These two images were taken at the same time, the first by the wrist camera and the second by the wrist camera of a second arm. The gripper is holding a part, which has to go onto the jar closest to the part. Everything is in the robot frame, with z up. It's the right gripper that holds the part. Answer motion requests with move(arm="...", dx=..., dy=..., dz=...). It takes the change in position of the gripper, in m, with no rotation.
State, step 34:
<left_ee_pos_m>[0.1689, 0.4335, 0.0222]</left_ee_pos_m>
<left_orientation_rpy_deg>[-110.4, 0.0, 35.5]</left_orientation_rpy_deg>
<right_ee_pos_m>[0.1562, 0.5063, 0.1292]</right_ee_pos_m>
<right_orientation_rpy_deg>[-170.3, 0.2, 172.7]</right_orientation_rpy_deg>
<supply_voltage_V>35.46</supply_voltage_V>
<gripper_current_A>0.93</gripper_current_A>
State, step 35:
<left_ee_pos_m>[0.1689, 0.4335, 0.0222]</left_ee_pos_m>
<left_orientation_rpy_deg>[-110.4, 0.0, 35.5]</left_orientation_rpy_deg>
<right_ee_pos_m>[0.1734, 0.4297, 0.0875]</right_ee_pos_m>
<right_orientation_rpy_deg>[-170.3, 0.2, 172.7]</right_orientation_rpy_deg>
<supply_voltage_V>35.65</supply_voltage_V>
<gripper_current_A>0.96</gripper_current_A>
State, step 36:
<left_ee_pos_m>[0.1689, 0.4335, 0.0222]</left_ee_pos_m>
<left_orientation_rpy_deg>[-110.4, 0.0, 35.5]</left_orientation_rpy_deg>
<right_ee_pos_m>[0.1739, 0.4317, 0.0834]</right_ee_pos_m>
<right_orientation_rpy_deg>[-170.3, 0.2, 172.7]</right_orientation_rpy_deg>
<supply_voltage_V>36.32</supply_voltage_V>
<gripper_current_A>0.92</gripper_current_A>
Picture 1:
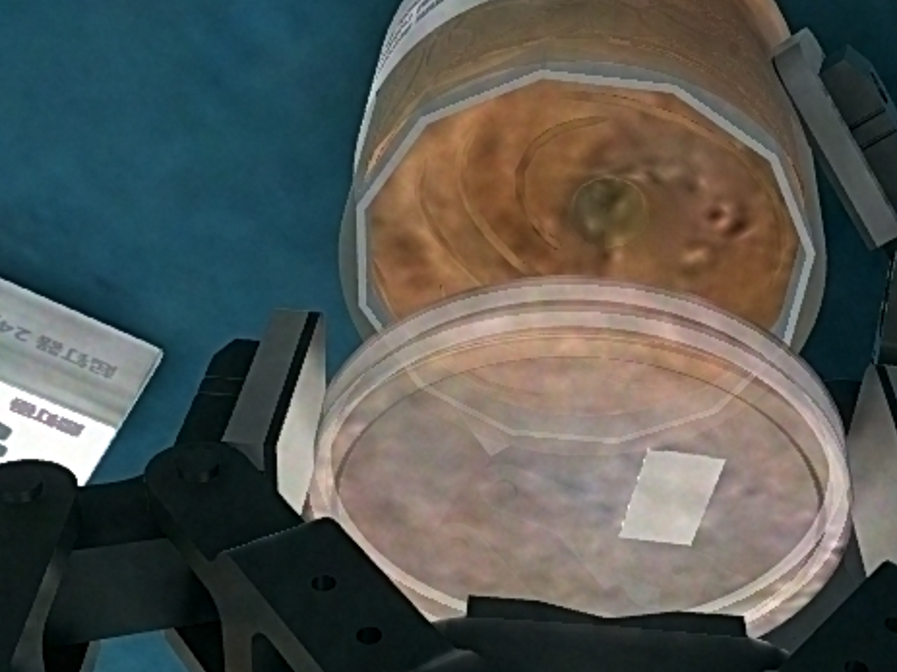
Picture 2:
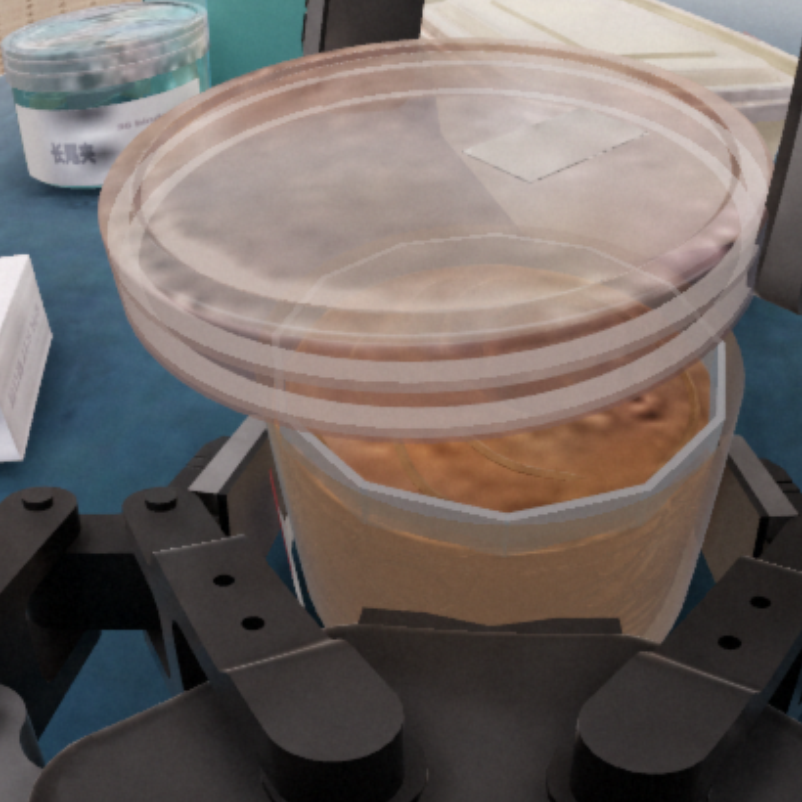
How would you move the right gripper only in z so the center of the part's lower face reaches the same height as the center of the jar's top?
move(arm="right", dx=0.0000, dy=0.0000, dz=-0.0315)
